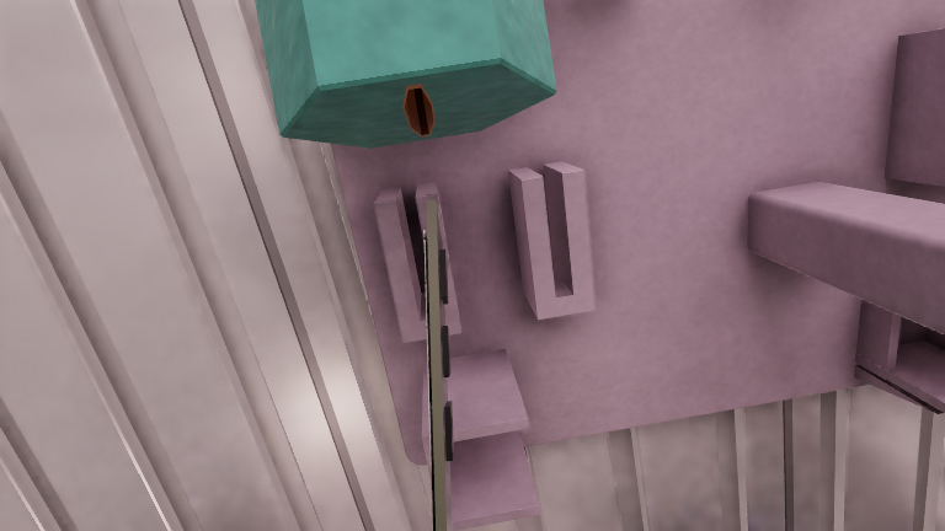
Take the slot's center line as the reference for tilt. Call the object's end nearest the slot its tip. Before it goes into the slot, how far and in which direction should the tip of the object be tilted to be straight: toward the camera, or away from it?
13° toward the camera
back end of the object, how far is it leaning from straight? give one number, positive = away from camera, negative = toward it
-13°
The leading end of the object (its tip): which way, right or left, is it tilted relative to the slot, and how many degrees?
Right, 8°
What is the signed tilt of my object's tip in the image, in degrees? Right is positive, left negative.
8°
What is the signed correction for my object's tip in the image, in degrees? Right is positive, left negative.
-8°
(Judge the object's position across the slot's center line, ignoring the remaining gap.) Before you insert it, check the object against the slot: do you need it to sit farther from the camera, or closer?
Closer
